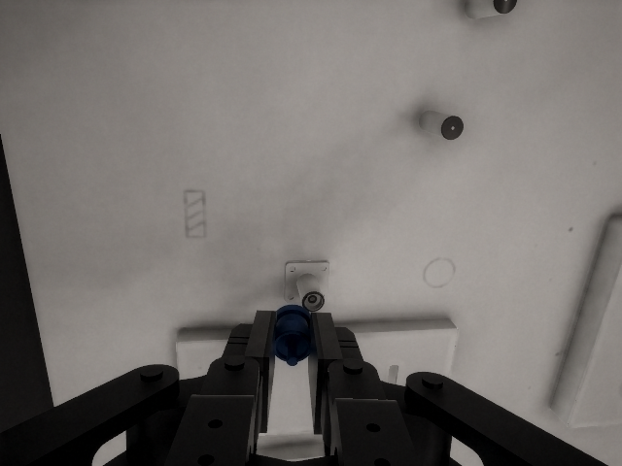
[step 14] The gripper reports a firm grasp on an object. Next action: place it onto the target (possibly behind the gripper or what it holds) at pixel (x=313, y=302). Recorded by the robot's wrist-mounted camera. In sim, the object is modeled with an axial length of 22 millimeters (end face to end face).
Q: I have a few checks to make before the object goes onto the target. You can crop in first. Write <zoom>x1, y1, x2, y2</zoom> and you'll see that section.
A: <zoom>230, 280, 350, 400</zoom>
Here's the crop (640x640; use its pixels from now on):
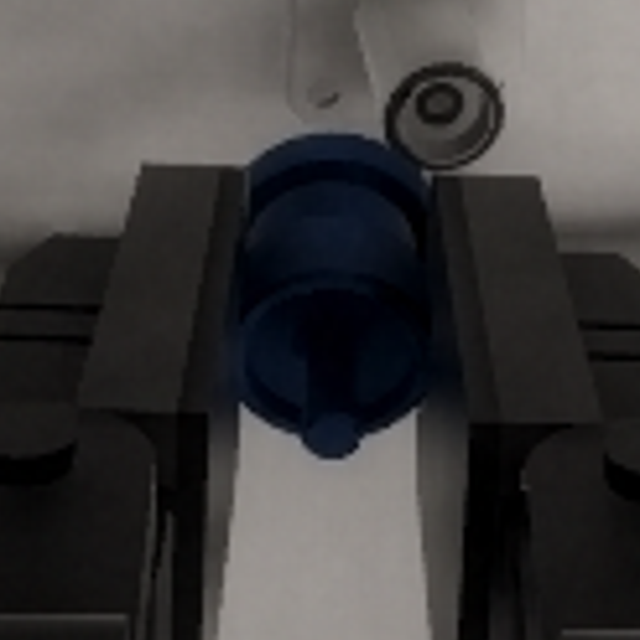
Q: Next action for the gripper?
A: Swing the object's back end 8.3° right, pivoting on its leading end. Shift the object 9.2 mm right and 3.8 mm towards the camera. Then push it straight on.
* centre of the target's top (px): [445, 120]
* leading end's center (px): [332, 216]
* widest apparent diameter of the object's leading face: 213 px
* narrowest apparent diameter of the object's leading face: 174 px
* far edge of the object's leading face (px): [356, 300]
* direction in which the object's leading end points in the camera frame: [-0.02, -0.41, 0.91]
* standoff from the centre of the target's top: 1.9 mm
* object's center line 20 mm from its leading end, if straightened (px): [372, 396]
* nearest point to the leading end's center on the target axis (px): [449, 134]
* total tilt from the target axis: 8.3°
